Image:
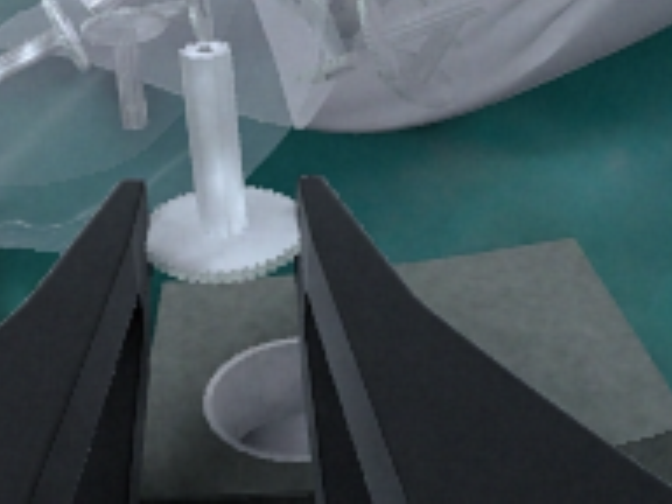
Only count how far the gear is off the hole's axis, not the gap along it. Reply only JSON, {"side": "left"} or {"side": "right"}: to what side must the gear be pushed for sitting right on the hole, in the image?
{"side": "right"}
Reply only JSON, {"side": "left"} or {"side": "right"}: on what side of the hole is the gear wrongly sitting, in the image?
{"side": "left"}
